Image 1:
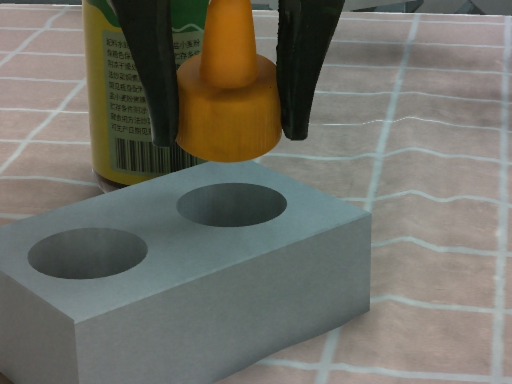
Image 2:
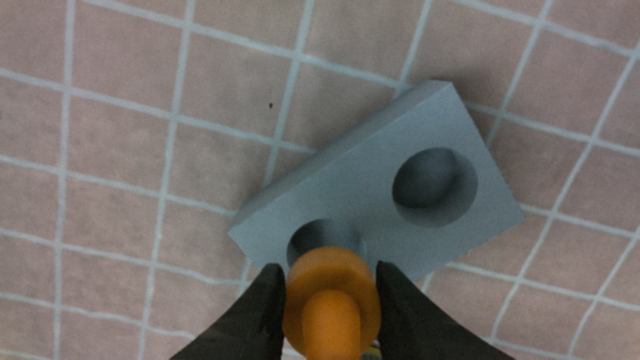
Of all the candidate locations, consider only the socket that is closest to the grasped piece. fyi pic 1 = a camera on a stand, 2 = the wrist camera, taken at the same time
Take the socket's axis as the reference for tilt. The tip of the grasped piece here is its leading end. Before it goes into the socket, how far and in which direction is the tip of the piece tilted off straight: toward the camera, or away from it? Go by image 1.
13° away from the camera
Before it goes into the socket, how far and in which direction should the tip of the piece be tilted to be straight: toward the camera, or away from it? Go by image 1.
13° toward the camera
